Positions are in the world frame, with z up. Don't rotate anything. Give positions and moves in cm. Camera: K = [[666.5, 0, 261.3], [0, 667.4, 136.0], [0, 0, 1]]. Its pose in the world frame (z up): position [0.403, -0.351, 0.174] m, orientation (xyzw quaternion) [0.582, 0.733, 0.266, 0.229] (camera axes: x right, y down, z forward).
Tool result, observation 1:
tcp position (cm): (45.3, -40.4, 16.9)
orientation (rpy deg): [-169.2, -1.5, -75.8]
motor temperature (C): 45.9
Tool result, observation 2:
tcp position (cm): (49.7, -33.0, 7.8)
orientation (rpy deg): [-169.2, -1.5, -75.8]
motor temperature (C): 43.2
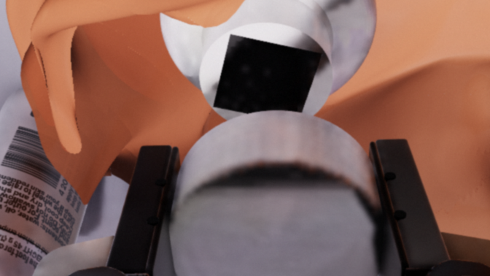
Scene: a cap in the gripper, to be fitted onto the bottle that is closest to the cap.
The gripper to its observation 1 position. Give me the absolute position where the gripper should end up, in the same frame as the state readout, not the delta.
(45.3, -40.4, 16.9)

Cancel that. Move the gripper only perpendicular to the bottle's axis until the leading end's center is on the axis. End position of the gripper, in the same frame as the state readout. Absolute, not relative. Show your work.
Now at (49.7, -33.0, 7.8)
Move by (-0.2, -0.3, 0.0)
x: 49.7 - 0.2 = 49.5
y: -33.0 - 0.3 = -33.3
z: 7.8 + 0.0 = 7.8
So: (49.5, -33.3, 7.8)

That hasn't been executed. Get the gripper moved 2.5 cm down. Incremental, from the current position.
(0.0, 0.0, -2.5)
